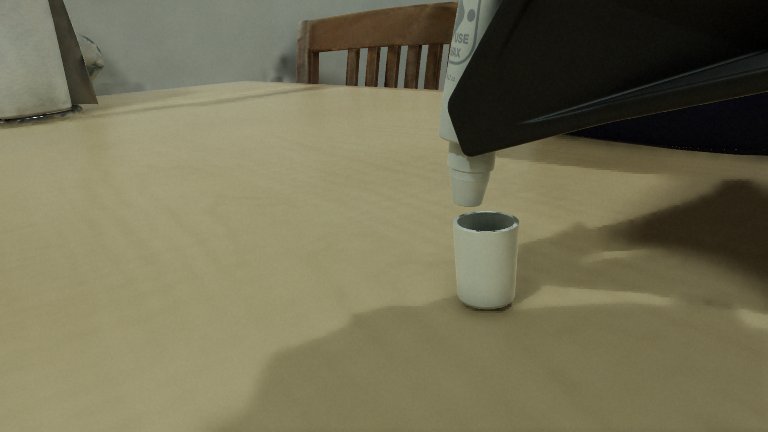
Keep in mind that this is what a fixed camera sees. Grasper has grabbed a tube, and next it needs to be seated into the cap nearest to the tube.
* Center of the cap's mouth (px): [485, 221]
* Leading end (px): [466, 203]
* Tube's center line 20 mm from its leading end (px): [475, 117]
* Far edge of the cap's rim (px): [485, 212]
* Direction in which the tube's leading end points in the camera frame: [-0.04, 0.93, 0.36]
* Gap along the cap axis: 3.8 mm
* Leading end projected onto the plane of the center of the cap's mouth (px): [466, 219]
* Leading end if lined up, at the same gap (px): [485, 205]
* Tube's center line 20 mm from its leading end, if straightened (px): [465, 117]
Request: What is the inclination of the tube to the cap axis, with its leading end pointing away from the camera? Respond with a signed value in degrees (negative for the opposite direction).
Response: 2
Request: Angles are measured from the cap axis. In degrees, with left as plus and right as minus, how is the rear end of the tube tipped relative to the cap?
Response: -6°
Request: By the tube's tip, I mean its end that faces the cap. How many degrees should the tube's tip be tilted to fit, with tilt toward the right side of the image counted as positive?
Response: 6°
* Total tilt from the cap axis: 7°
